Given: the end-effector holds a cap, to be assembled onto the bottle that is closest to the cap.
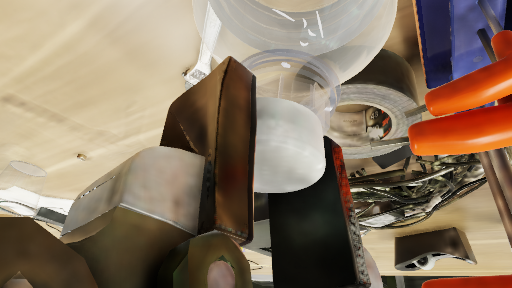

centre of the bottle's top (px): (284, 127)
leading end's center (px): (266, 131)
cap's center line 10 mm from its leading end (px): (264, 167)
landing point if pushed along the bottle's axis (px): (267, 125)
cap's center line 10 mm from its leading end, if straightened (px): (262, 167)
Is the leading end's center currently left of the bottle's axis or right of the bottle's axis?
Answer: left
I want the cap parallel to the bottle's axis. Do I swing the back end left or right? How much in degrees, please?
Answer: 3° left
